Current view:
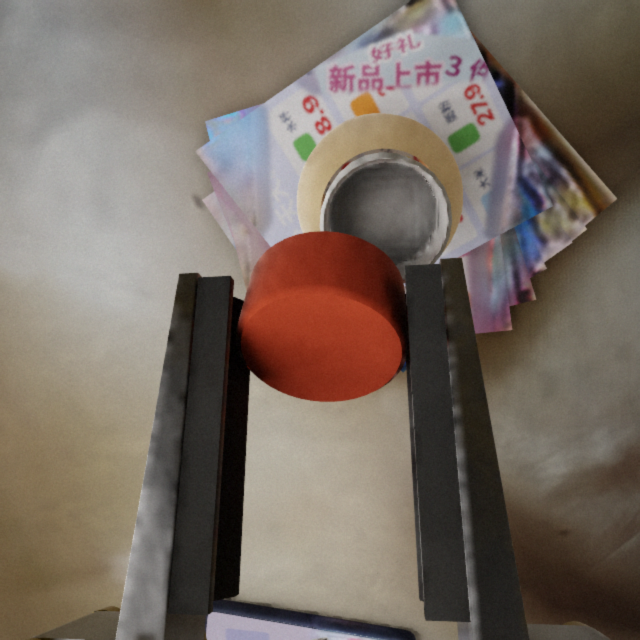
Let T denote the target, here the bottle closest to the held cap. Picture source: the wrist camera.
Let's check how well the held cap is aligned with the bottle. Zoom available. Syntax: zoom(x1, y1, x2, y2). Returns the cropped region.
zoom(140, 60, 530, 450)
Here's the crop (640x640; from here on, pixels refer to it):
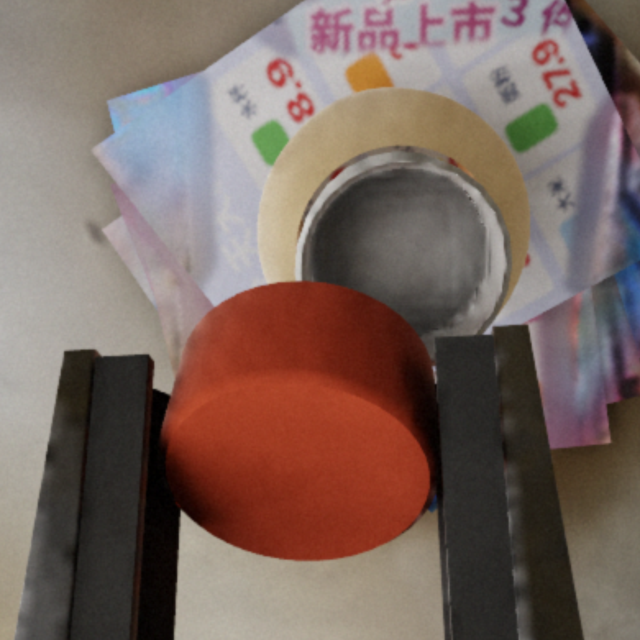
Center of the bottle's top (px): (402, 268)
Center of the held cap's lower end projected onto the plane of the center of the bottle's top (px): (310, 361)
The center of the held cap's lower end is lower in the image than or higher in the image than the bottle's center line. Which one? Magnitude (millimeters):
16 mm lower
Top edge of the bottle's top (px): (407, 154)
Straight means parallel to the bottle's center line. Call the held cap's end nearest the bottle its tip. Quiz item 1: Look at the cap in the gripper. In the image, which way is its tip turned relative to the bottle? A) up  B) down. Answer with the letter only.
A
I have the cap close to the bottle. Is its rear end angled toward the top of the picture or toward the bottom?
Bottom
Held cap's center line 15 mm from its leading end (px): (299, 456)
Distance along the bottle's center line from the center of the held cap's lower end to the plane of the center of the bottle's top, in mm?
Can't tell exactly from nearly end-on: probably 5 to 20 mm. A look from the side would help.
